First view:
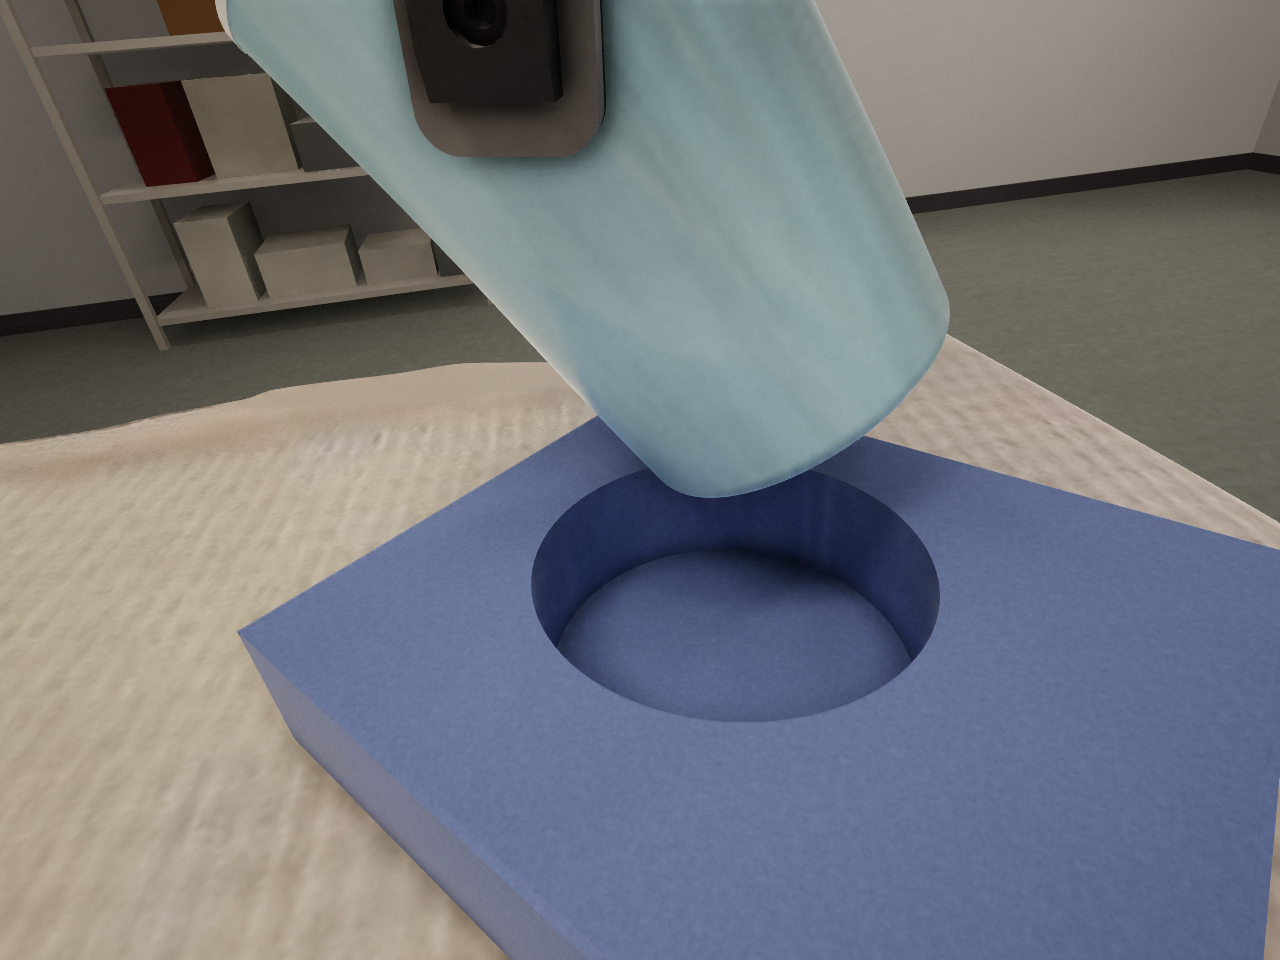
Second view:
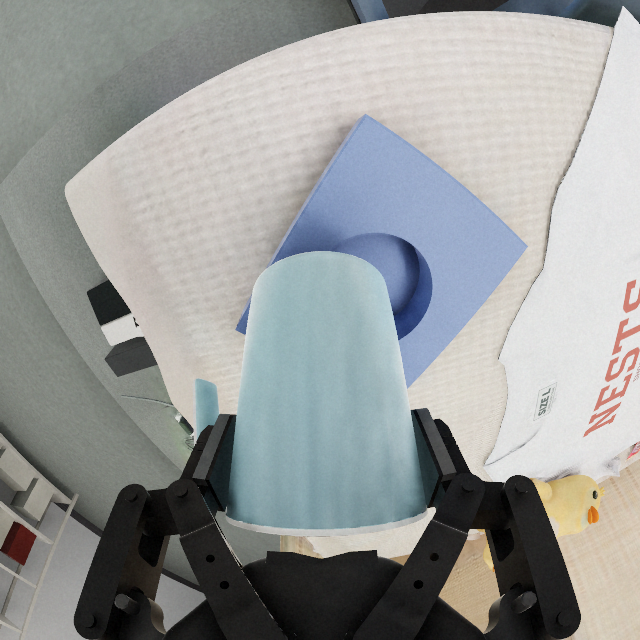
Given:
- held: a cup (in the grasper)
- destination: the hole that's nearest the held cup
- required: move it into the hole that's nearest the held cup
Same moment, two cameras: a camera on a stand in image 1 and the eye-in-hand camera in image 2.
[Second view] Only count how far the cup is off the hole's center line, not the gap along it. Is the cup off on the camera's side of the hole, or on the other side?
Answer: the camera's side
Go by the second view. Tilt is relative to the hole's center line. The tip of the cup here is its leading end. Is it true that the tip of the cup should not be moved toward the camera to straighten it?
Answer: Yes
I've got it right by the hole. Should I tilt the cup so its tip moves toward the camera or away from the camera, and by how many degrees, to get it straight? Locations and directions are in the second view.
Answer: Tip away from the camera, 32°
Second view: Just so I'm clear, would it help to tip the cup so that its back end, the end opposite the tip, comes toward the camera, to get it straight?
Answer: Yes
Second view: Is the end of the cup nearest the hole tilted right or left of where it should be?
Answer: right
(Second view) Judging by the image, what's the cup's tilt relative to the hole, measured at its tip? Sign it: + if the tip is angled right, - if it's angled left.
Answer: 5°
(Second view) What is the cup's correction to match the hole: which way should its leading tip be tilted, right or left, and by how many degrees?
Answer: Left, 5 degrees
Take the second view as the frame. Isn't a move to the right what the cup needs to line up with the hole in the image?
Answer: Yes
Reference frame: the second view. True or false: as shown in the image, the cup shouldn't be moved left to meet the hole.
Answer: True
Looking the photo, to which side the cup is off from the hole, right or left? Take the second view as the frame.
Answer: Left
